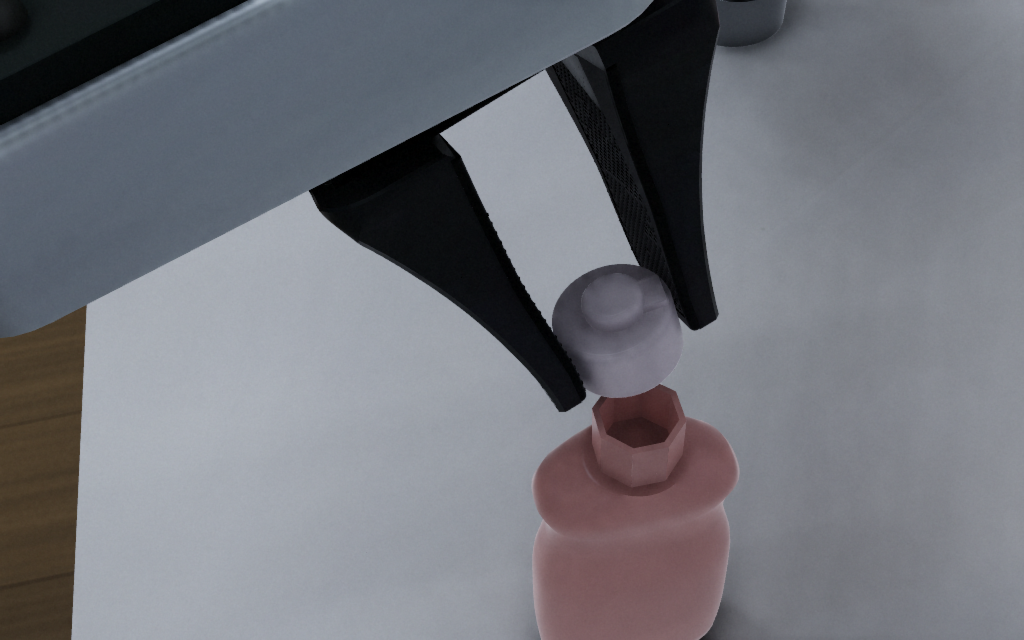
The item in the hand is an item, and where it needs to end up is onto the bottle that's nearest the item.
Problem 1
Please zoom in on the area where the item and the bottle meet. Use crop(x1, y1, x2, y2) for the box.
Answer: crop(510, 190, 790, 470)
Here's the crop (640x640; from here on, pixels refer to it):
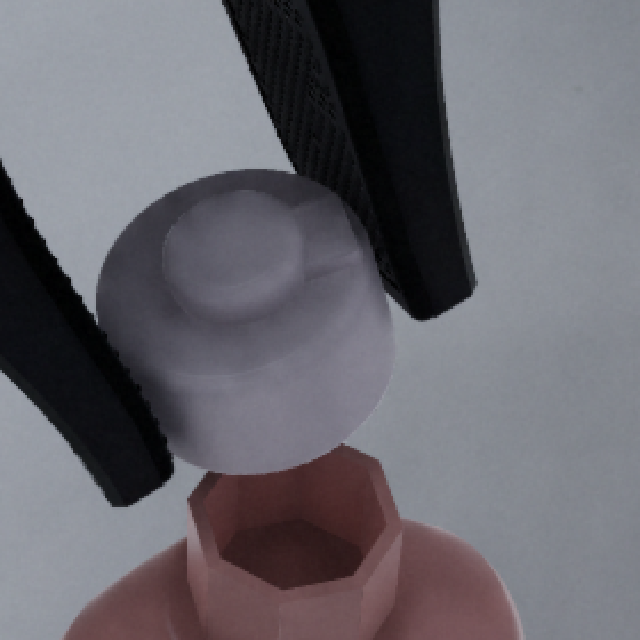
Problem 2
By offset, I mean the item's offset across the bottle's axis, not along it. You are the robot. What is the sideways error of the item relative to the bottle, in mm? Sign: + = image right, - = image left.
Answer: -3.5 mm
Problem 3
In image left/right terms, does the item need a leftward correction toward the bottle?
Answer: No
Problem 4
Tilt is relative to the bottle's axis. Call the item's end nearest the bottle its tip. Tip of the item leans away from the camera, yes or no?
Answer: Yes
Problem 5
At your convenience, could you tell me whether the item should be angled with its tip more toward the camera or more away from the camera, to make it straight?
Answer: Toward
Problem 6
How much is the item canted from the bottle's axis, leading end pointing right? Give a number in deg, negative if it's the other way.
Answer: 13
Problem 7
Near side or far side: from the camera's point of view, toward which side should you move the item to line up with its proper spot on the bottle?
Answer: Near side
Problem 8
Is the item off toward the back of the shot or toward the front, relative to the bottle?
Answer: Toward the back
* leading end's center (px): (263, 366)
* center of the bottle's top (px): (294, 514)
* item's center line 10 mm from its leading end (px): (240, 302)
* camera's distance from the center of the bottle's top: 24.5 cm
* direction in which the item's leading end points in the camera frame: [0.29, 0.60, 0.75]
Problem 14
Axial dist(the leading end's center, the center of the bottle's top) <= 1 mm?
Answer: no
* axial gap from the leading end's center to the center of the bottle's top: 10.2 mm
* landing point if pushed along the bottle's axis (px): (261, 431)
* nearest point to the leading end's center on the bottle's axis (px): (298, 450)
